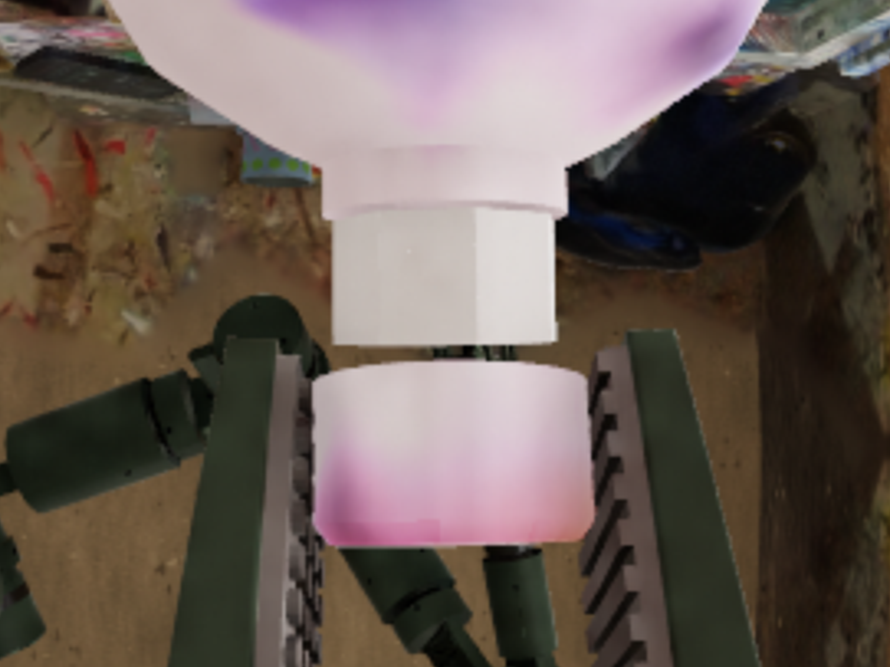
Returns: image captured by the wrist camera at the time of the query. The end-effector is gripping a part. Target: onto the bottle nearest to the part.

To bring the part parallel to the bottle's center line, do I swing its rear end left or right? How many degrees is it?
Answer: 0°
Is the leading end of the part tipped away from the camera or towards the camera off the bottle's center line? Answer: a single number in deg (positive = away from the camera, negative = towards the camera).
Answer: 14
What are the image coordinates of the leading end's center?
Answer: (450, 387)
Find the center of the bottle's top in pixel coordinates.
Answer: (447, 343)
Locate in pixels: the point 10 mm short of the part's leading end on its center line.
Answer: (453, 486)
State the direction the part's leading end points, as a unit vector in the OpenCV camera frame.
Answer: [-0.03, -0.92, 0.39]
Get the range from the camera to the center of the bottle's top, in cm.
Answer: 9.3 cm
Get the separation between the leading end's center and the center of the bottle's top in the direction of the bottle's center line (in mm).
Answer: 4
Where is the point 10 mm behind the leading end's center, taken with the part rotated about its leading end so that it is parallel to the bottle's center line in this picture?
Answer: (452, 485)
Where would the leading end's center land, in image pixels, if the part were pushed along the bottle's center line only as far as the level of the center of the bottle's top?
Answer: (449, 343)
